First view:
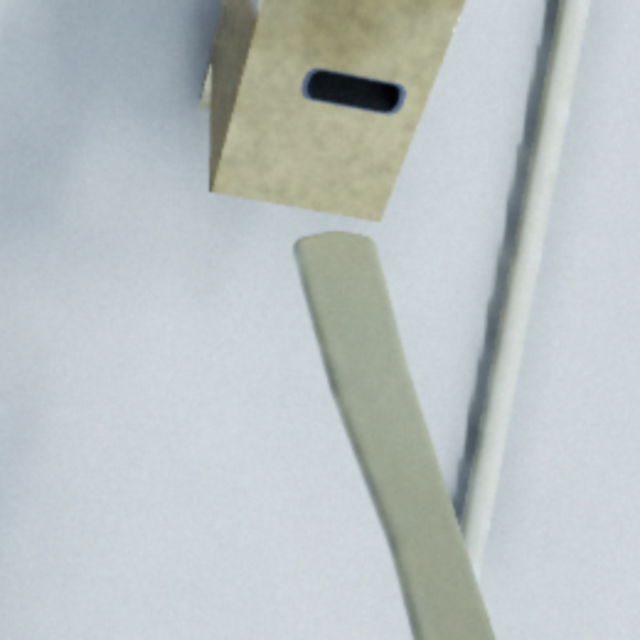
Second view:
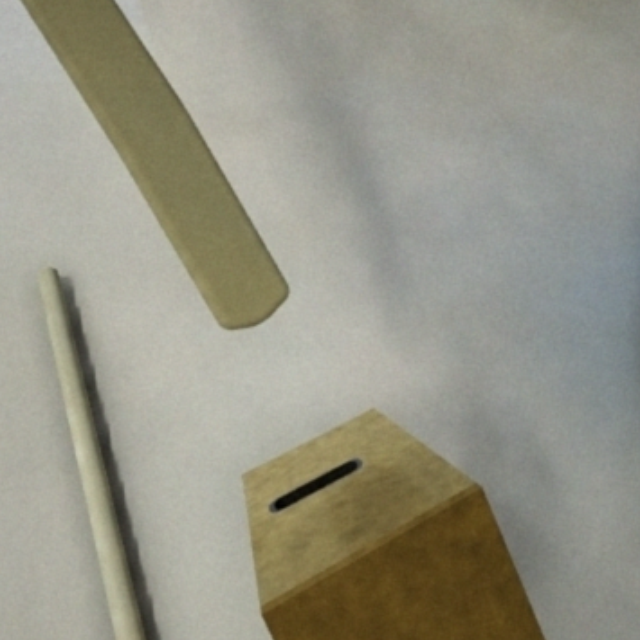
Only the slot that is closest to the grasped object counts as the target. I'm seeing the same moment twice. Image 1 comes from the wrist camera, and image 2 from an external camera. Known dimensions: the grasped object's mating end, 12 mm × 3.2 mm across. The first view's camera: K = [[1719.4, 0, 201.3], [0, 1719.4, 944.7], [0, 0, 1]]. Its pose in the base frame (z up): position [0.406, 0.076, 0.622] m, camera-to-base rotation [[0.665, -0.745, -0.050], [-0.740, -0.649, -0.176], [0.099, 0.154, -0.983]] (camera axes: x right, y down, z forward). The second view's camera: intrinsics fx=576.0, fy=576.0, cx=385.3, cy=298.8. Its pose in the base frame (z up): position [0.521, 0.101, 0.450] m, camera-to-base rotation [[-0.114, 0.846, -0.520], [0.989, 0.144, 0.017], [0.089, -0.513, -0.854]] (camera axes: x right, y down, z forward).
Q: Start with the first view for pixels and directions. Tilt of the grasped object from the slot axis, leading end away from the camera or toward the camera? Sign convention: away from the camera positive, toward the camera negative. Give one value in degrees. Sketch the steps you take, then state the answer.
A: If it were straight, the grasped object would be seen about 44° from end-on
It's seen about 37° from end-on
Its back end leans 44 - 37 = 7° toward the camera, so its leading end points away from the camera
Answer: 7
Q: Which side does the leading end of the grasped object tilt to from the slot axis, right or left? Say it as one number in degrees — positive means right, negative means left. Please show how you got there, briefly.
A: Leading end at [331, 237]
50 mm back along its center line: [388, 487]
If it were straight, that would be at [338, 527]
The difference has a component of 51.1 px right
At about 7.93 px/mm, that's 51.1 / 7.93 = 6.4 mm
Its back end leans asin(6.4 / 50) = 7° that way, so its leading end points left
Answer: -7
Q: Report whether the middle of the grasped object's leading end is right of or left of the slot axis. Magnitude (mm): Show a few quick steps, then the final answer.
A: Leading end at [331, 237], slot at [353, 91]
Gap along the axis ≈ 25.4 mm
Pushed straight in, it lands at [327, 107]
Its miss has a component of 26.1 px left
Scale that way ≈ 6.9 px/mm
Offset = 26.1 / 6.9 = 3.8 mm
Answer: Left, 3.8 mm
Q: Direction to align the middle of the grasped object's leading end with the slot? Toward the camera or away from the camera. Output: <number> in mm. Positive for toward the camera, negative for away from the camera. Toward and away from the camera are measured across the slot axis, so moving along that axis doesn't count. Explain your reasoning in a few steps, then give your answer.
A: The first view: leading end at [331, 237], slot at [353, 91]
The second view: leading end at [263, 321], slot at [316, 484]
Let g be the gap along the axis, d the offset away from the first view's camera, and s the offset to the right in the first view
s ≈ -3.8 mm
In the first view it looks 18.0 mm out along the axis: 0.64 g + 0.77 d + 0.01 s = 18.0
In the second view it looks 25.0 mm out along the axis: 0.94 g + 0.33 d - 0.11 s = 25.0
Solving: g = 25.3 mm, d = 2.4 mm
Answer: 2.4
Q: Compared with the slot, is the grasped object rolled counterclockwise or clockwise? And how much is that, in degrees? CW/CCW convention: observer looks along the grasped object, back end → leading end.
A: Counterclockwise, 8°
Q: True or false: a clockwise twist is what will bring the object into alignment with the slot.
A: True
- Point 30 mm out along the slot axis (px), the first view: [358, 246]
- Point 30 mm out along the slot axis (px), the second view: [233, 301]
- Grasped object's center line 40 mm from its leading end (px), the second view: [121, 61]
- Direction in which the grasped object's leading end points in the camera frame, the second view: [0.41, 0.87, 0.30]
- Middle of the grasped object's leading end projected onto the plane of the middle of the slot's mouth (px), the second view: [329, 468]
